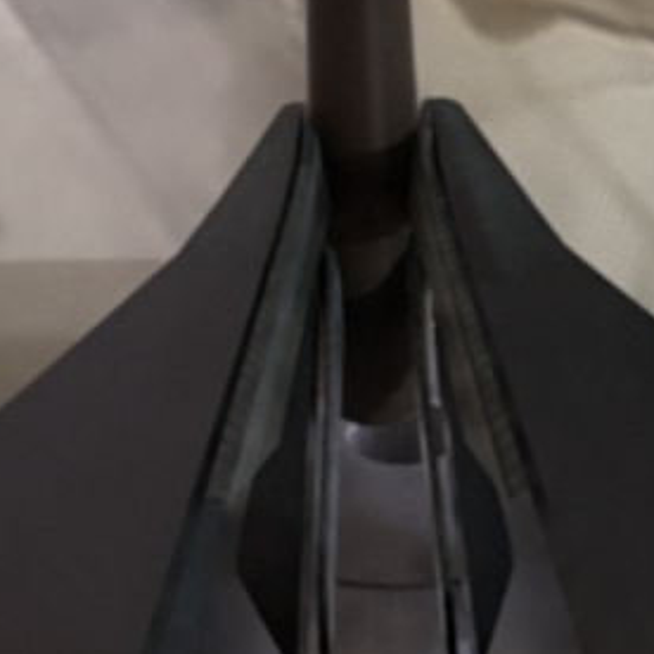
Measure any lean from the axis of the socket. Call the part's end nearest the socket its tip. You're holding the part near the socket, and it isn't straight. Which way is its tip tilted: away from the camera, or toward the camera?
away

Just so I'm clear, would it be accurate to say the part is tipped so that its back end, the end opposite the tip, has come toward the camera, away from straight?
Yes

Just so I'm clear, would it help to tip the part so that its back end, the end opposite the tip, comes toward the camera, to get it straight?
No

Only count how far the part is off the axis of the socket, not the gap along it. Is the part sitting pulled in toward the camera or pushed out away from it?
Pulled in toward the camera, 2.3 mm.

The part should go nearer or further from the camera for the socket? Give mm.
Further, 2.3 mm.

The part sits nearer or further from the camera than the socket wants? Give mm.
Nearer, 2.3 mm.

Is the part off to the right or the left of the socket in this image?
The left

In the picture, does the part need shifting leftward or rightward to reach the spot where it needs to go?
It needs shifting rightward.

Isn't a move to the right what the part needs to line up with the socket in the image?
Yes
